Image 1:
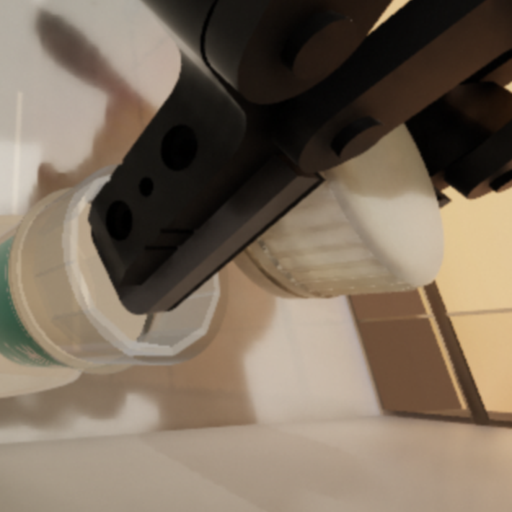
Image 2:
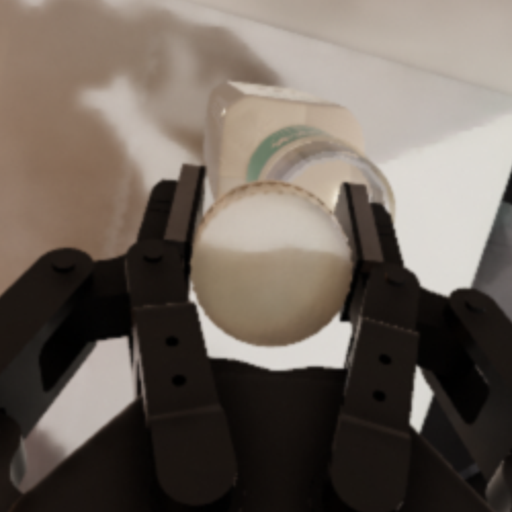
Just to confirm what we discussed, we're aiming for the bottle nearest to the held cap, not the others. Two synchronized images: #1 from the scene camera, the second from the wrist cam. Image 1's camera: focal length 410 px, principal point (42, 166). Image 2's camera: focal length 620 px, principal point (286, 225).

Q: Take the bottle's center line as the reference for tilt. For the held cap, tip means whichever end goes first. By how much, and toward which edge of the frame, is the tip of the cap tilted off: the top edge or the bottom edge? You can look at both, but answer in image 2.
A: 5° toward the bottom edge

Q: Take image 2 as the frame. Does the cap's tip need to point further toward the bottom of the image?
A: No

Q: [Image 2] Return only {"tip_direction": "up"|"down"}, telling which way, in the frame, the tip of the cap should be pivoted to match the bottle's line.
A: {"tip_direction": "up"}

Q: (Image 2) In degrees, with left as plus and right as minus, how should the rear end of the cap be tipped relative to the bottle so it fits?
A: -5°

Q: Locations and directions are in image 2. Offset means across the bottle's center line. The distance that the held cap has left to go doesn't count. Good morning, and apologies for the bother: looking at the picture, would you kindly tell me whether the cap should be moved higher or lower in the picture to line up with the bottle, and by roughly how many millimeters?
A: Higher, by 6.6 mm

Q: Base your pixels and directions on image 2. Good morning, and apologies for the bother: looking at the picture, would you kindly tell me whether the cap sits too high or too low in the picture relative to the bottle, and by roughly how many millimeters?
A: Too low, by 6.6 mm

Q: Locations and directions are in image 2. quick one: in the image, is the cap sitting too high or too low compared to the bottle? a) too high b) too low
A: b

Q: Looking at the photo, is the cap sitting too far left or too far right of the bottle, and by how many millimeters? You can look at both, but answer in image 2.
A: Too far left, 21.2 mm
